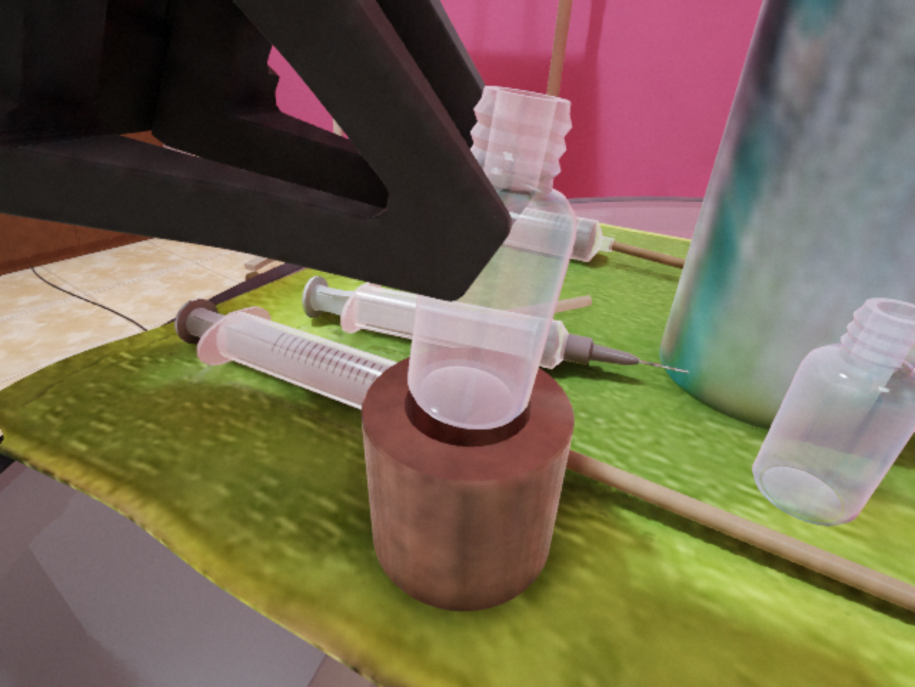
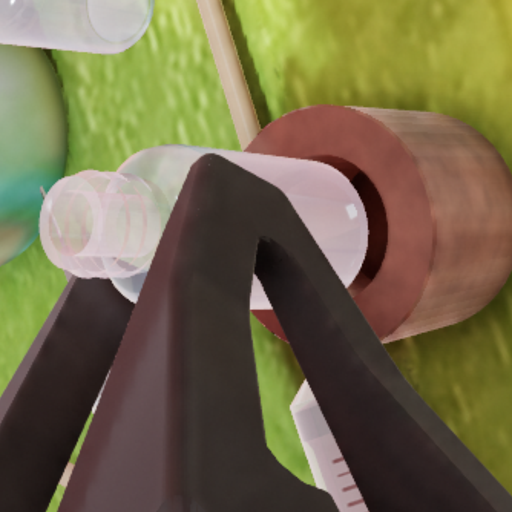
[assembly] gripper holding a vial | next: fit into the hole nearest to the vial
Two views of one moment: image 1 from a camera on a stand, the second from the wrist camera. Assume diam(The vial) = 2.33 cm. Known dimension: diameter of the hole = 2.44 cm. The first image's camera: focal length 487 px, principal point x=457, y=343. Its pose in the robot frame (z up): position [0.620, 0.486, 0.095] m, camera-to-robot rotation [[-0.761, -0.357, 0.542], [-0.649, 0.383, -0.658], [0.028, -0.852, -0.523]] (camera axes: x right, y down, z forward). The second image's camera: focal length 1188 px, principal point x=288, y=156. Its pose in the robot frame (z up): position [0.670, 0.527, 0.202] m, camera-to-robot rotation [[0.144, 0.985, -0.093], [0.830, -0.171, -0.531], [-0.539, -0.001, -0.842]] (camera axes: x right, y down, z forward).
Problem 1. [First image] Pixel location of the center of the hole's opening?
x=467, y=402
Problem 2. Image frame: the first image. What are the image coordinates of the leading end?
x=467, y=393
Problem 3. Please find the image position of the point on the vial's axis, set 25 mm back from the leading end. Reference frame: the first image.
x=491, y=273
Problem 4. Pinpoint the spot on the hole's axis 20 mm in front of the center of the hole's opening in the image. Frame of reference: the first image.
x=472, y=310
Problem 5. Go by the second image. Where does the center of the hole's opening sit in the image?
x=321, y=229
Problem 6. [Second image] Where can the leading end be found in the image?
x=314, y=234
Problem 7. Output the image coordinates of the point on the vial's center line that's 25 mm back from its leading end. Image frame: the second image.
x=211, y=229
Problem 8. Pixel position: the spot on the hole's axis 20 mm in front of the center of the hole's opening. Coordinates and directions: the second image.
x=251, y=236
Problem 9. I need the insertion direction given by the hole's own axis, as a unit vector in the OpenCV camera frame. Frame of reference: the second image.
[0.54, 0.00, 0.84]
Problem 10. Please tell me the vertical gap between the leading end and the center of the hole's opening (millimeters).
1.6
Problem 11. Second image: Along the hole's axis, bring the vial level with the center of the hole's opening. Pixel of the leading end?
x=319, y=233
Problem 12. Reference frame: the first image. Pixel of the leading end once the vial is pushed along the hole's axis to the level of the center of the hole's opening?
x=466, y=399
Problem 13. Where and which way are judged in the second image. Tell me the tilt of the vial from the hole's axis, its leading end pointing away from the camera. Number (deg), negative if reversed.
-5
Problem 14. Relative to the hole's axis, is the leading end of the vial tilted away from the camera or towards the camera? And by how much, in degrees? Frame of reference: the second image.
5° towards
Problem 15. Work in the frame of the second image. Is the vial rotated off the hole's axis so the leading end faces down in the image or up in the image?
down
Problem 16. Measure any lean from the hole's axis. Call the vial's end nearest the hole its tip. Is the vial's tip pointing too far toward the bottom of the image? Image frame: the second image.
Yes
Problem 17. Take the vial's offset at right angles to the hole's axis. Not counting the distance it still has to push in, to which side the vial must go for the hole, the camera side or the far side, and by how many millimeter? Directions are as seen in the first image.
To the camera side, 0.7 mm.
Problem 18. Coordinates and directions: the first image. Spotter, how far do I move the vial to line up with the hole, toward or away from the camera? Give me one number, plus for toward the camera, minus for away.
+0.7 mm
